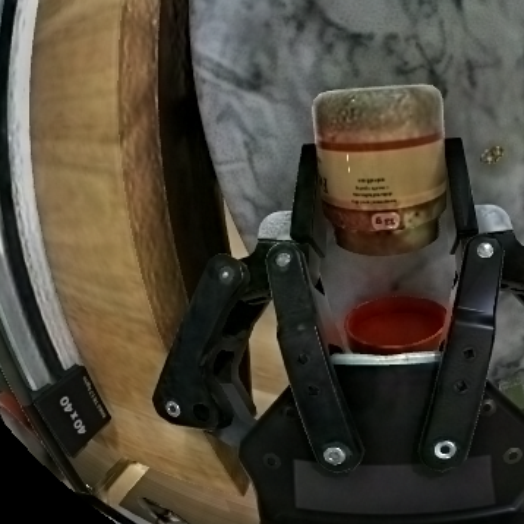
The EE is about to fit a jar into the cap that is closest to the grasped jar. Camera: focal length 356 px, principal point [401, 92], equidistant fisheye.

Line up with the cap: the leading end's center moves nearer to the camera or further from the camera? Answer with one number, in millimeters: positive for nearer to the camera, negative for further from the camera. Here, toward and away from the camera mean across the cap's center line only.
-3.4
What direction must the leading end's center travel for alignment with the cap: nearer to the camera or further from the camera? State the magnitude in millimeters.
Further, 3.4 mm
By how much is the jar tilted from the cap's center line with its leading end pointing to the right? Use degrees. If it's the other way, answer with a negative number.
0
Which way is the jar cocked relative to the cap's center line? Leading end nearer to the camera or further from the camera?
Further
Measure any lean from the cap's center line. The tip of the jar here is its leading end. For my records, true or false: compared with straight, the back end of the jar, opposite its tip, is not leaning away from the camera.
True
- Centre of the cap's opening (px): [396, 318]
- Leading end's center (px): [387, 231]
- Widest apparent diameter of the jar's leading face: 107 px
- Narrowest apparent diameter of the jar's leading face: 43 px
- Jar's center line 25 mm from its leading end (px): [382, 167]
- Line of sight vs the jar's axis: 66°
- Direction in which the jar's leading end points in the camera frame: [0.06, 1.00, 0.03]
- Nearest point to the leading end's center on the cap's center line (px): [388, 228]
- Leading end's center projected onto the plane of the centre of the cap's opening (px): [395, 322]
